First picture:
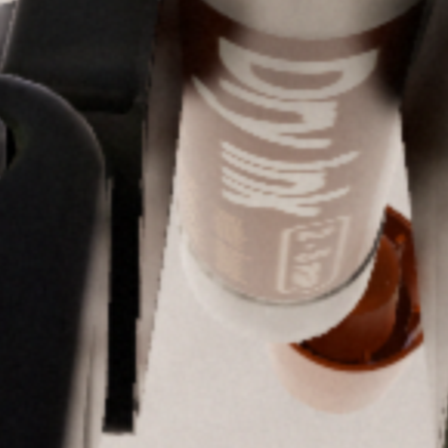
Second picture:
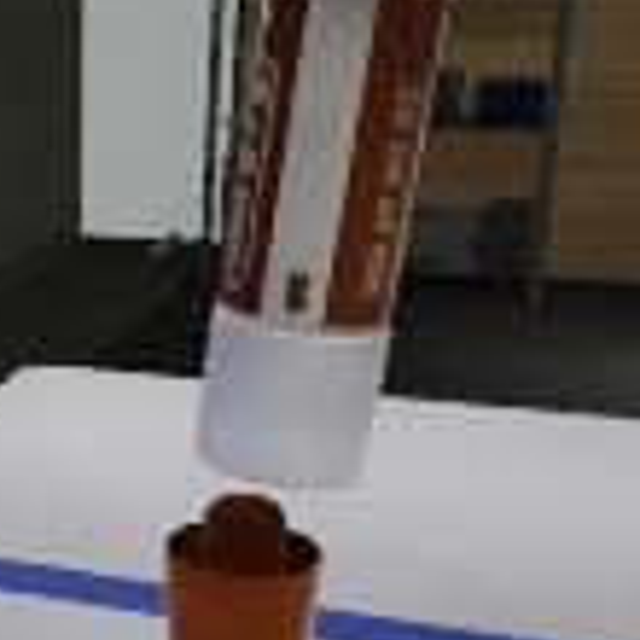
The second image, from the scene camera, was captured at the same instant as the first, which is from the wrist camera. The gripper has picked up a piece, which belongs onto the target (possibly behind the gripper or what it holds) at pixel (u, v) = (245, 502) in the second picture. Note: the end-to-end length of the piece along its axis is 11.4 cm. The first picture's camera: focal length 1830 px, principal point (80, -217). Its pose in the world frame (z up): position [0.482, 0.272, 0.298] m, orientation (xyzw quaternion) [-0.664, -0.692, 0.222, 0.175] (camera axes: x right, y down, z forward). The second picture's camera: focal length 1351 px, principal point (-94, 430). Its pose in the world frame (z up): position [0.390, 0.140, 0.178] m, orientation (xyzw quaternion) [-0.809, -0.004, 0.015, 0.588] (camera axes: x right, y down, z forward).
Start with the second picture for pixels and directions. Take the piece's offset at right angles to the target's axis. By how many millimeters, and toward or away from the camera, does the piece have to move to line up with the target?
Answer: 7 mm away from the camera.
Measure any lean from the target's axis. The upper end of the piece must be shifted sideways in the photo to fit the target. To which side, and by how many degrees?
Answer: Left, 5°
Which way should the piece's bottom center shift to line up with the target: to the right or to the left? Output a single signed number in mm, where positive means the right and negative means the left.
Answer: -3
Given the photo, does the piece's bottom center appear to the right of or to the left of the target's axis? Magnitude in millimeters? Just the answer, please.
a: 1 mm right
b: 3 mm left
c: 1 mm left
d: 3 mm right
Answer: d
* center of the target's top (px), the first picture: (354, 262)
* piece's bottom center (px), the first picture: (276, 245)
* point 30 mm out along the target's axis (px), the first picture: (380, 148)
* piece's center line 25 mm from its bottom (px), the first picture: (283, 172)
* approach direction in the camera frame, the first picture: [0.05, 0.54, 0.84]
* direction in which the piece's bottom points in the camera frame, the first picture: [0.07, 0.46, 0.88]
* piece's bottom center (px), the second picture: (277, 461)
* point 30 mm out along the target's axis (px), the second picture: (261, 245)
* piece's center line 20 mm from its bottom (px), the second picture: (307, 280)
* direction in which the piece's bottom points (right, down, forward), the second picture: [-0.07, 0.94, 0.32]
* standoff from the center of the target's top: 8 mm
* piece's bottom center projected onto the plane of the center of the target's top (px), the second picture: (272, 528)
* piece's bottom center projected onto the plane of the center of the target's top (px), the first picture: (273, 272)
